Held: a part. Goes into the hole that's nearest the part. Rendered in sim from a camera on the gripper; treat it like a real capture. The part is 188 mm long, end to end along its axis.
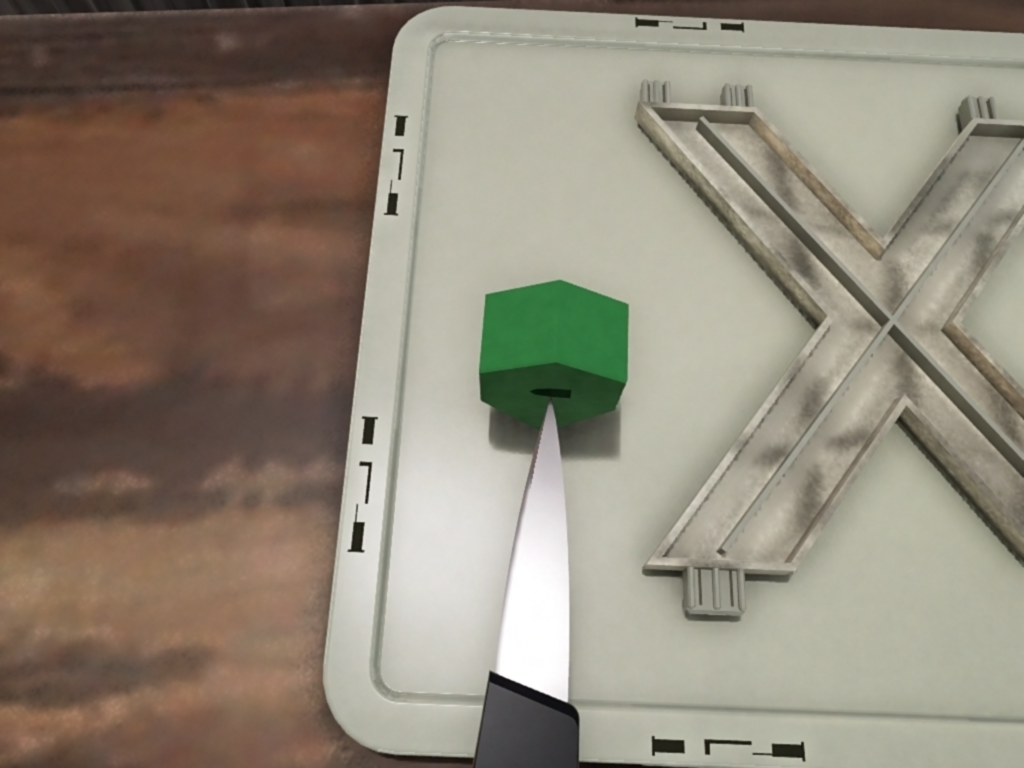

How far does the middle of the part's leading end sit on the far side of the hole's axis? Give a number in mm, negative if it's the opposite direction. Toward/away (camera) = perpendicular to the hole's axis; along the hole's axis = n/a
+1.0
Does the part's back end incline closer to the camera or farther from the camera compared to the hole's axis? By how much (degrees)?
Closer, 4°
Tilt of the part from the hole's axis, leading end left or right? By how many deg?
Right, 1°
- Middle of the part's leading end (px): [550, 397]
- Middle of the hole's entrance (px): [550, 392]
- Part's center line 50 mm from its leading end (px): [534, 599]
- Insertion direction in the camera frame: [0.07, -0.93, 0.35]
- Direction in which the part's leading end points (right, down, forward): [0.09, -0.90, 0.42]
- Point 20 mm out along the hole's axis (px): [546, 470]
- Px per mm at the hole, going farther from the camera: 1.4
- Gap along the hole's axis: 0.9 mm
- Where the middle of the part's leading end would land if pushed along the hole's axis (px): [551, 394]
